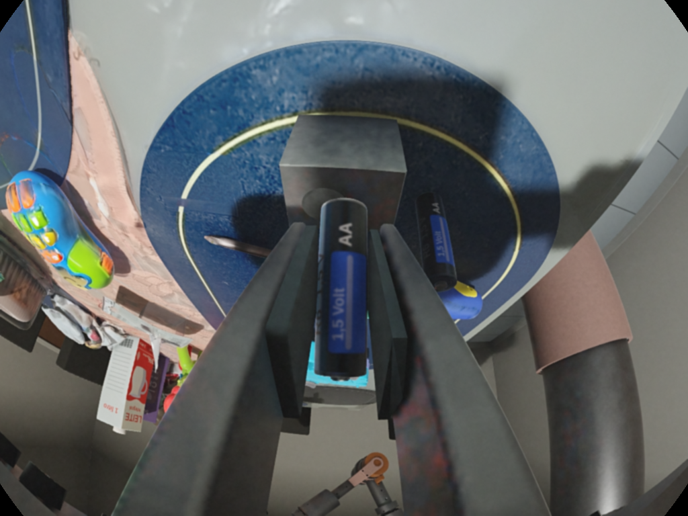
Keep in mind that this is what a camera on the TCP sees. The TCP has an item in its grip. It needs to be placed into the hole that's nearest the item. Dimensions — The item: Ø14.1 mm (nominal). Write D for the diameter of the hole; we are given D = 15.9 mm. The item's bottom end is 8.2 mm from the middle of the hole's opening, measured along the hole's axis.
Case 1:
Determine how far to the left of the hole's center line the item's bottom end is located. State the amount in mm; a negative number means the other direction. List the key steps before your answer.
Leading end at (344, 207), hole at (324, 205)
Gap along the axis ≈ 8.2 mm
Pushed straight in, it lands at (345, 190)
Its miss has a component of 19.3 px right
Scale that way ≈ 2.97 px/mm
Offset = 19.3 / 2.97 = 6.5 mm
So: -6.5
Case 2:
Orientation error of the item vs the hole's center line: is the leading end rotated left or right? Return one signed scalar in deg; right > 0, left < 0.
-3
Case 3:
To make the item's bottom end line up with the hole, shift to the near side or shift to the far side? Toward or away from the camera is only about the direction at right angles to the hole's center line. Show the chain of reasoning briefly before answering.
Leading end at (344, 207), hole at (324, 205)
Gap along the axis ≈ 8.2 mm
Pushed straight in, it lands at (345, 190)
Its miss has a component of 17.0 px to the near side
Scale that way ≈ 2.16 px/mm
Offset = 17.0 / 2.16 = 7.9 mm
So: Far side
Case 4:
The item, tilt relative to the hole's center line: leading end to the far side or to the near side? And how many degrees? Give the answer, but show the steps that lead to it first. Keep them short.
If it were straight, the item would be seen about 45° from end-on
It's seen about 62° from end-on
Its rear end leans 62 - 45 = 17° to the far side, so its leading end points to the near side
So: 17 degrees to the near side
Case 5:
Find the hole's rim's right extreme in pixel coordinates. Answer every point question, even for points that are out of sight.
(347, 207)
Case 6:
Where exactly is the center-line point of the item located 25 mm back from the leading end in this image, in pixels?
(342, 288)
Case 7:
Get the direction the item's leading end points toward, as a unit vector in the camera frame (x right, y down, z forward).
[0.02, -0.95, 0.30]
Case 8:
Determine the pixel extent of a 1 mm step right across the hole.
2.9
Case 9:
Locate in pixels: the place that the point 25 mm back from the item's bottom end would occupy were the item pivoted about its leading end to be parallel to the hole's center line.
(339, 277)
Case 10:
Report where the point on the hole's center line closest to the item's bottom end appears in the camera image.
(322, 222)
